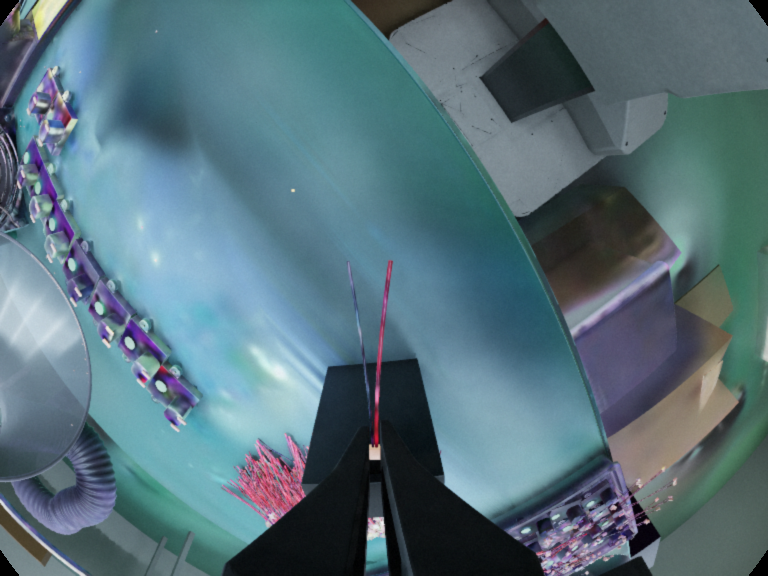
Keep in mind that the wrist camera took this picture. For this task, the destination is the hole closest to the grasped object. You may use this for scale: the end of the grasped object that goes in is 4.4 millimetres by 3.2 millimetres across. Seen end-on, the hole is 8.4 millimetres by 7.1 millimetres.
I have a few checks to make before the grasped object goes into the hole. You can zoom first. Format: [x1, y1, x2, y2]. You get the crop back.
[310, 360, 430, 480]
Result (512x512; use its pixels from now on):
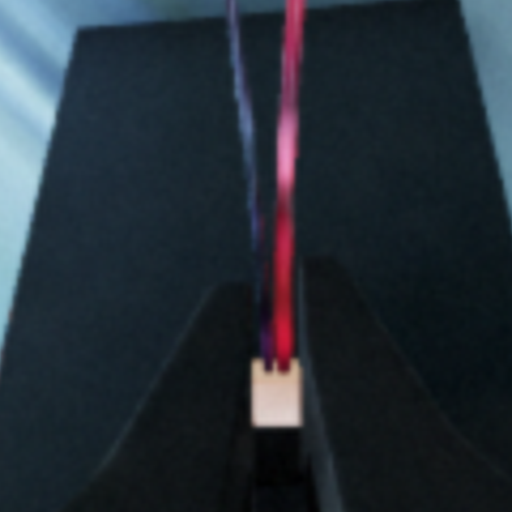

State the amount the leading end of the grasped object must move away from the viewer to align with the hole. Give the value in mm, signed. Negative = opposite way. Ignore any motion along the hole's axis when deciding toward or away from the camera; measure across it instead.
+1.8

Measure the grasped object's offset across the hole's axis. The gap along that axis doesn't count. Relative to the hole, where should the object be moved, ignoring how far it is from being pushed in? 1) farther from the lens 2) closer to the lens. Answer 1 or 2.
1

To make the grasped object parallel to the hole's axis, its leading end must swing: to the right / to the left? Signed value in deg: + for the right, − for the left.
+6

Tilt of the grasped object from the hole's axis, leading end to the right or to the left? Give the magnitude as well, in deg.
6° left

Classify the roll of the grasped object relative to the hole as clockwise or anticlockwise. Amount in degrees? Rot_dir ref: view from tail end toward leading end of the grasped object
Can't tell exactly from this view: somewhere between 22° clockwise and 7° anticlockwise. I'd look again from closer, or from another side.

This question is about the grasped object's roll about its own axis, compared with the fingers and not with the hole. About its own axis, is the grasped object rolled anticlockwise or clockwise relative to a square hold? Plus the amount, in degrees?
Hard to tell from this view: somewhere between 12° clockwise and 17° anticlockwise. A closer look or another angle would help.

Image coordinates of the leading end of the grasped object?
(277, 415)

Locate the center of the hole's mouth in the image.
(280, 457)

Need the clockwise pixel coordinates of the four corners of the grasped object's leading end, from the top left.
(252, 402), (303, 403), (303, 428), (252, 428)

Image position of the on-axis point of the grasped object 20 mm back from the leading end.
(273, 245)

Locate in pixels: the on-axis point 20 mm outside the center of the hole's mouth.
(253, 306)

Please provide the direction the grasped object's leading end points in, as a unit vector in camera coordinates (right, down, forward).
[0.00, 0.96, 0.28]

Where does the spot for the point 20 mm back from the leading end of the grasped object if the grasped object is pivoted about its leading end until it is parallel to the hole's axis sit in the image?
(248, 249)

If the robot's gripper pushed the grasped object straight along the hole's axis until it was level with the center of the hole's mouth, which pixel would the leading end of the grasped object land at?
(287, 470)
